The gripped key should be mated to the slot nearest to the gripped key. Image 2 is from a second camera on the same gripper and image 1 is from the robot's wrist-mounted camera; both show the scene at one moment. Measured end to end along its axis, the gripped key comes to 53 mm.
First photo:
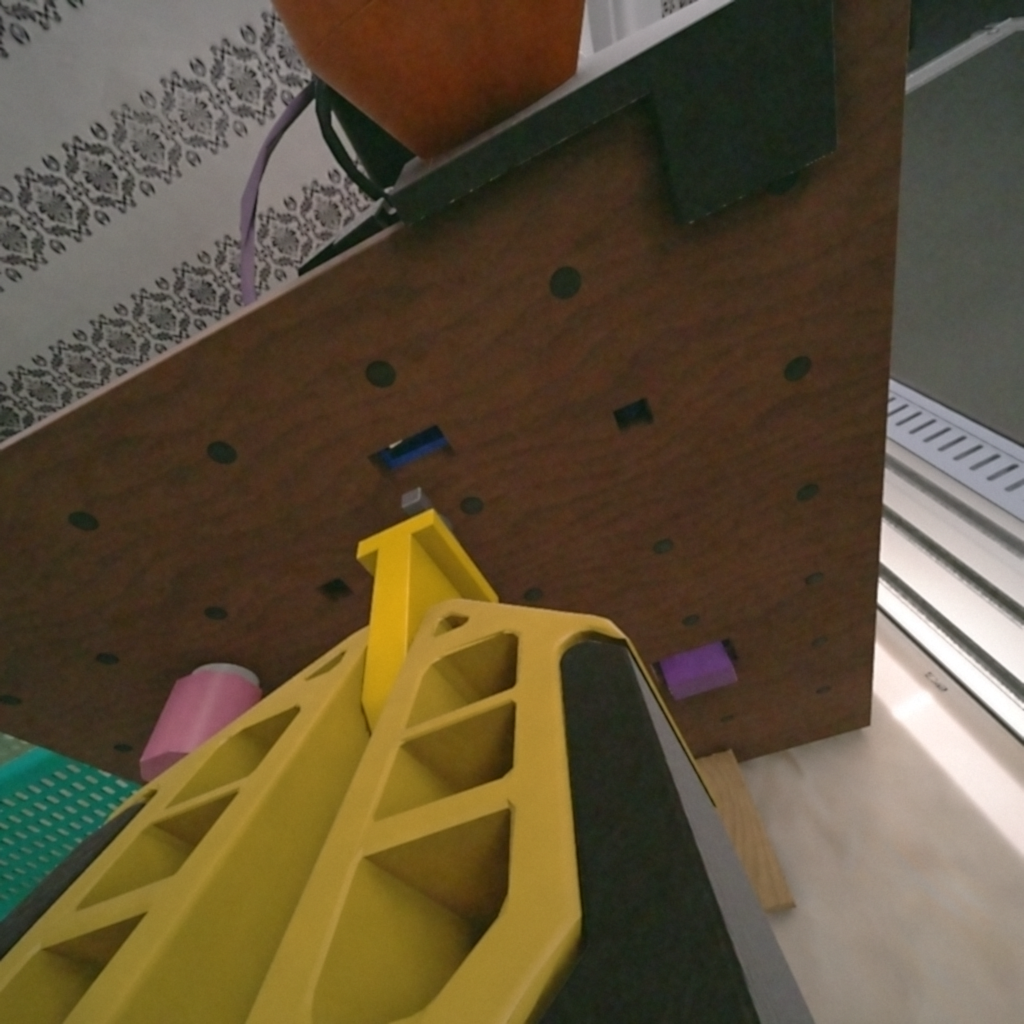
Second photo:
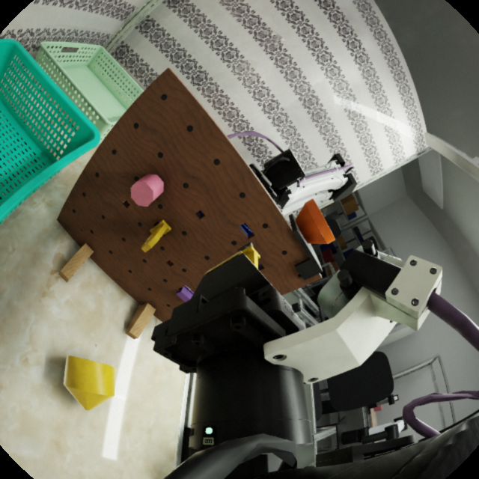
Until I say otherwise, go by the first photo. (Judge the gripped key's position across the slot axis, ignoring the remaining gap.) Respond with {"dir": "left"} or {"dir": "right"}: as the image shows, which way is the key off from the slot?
{"dir": "right"}
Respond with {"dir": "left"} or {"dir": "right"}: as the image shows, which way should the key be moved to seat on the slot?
{"dir": "left"}
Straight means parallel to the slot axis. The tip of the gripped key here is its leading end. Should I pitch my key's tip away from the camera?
No.
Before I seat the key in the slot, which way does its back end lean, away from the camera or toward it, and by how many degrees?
Toward the camera, by 4.1 degrees.
